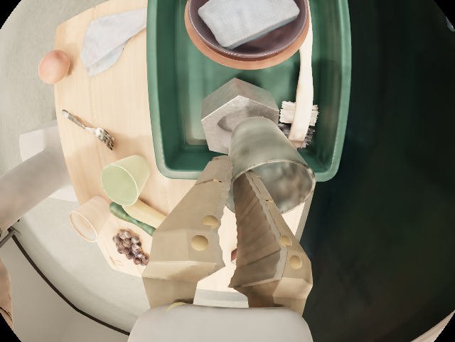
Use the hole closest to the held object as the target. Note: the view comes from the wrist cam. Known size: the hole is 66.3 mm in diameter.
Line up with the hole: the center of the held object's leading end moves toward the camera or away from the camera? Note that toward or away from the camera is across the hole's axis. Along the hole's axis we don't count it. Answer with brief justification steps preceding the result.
Leading end at [255, 136], hole at [241, 131]
Gap along the axis ≈ 17.3 mm
Pushed straight in, it lands at [252, 126]
Its miss has a component of 2.6 px toward the camera
Scale that way ≈ 0.61 px/mm
Offset = 2.6 / 0.61 = 4.3 mm
=> Away

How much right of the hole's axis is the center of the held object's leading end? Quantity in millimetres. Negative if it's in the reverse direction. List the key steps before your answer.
Leading end at [255, 136], hole at [241, 131]
Gap along the axis ≈ 17.3 mm
Pushed straight in, it lands at [252, 126]
Its miss has a component of 11.5 px right
Scale that way ≈ 0.83 px/mm
Offset = 11.5 / 0.83 = 13.9 mm
=> 13.9

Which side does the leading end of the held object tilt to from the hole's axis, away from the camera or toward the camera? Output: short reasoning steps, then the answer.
Leading end at [255, 136]
50 mm back along its center line: [264, 168]
If it were straight, that would be at [263, 173]
The difference has a component of 4.3 px toward the camera
At about 0.59 px/mm, that's 4.3 / 0.59 = 7.3 mm
Its rear end leans asin(7.3 / 50) = 8° that way, so its leading end points away from the camera
=> Away

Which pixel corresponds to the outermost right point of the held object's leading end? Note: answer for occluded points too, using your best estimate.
[278, 131]

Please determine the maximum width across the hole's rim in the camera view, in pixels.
54

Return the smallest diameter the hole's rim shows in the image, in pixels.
40

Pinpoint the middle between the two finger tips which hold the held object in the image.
[228, 172]

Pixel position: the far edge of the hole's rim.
[246, 149]

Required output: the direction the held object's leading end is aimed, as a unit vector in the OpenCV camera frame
[-0.06, -0.72, 0.69]

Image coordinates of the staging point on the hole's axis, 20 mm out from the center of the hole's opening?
[244, 143]

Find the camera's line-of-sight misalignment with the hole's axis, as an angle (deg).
43
